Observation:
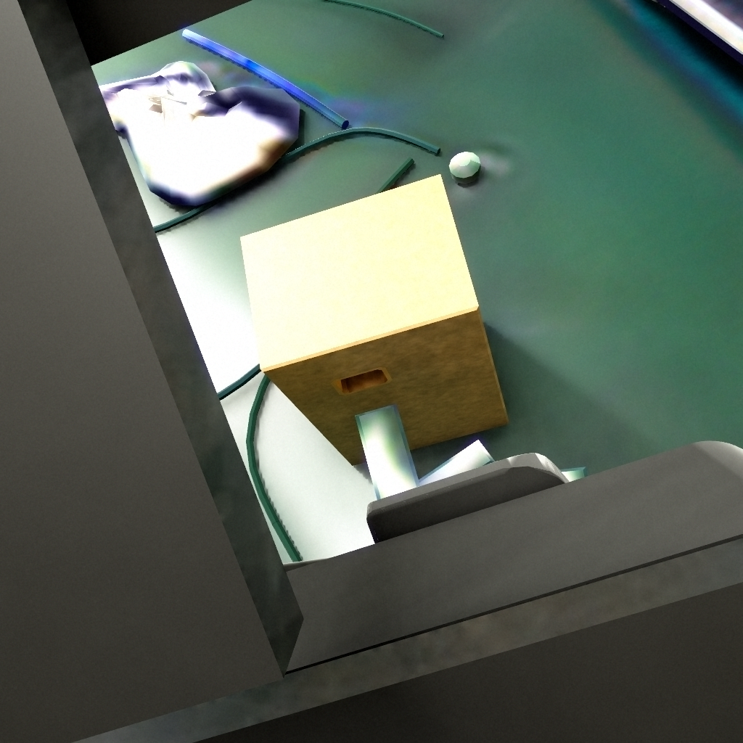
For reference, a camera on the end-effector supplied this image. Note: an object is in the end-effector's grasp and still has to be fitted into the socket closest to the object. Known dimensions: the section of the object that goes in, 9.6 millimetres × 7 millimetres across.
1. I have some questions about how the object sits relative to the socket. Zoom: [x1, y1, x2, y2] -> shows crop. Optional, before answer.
[260, 360, 450, 550]
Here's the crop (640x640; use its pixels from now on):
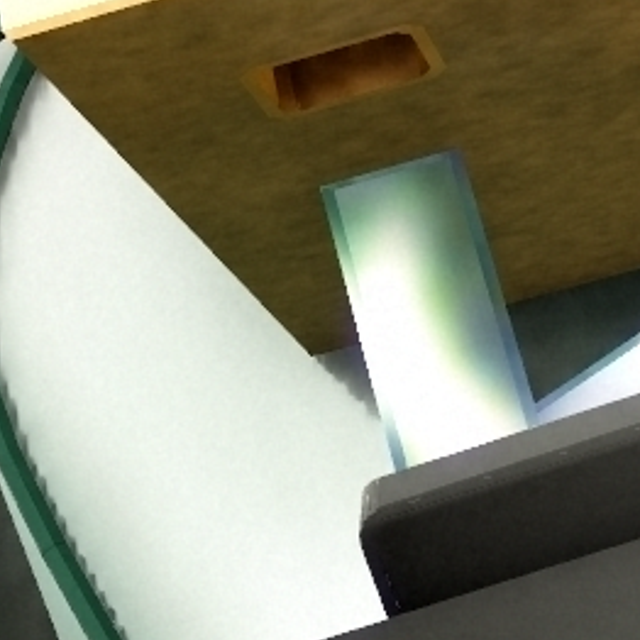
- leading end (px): [394, 179]
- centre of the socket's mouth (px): [344, 73]
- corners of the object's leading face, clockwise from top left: [316, 174], [459, 142], [469, 184], [332, 216]
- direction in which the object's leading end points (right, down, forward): [-0.19, -0.88, 0.44]
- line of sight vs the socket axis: 66°
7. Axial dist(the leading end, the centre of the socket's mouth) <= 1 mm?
no
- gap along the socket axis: 7.7 mm
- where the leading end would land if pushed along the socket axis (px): [371, 70]
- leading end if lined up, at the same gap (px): [367, 182]
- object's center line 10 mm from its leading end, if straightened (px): [426, 327]
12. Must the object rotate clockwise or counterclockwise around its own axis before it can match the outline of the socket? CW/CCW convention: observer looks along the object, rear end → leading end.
counterclockwise
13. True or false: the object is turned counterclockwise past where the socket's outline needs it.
False
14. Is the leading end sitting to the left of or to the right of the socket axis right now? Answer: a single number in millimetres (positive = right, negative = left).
+1.7
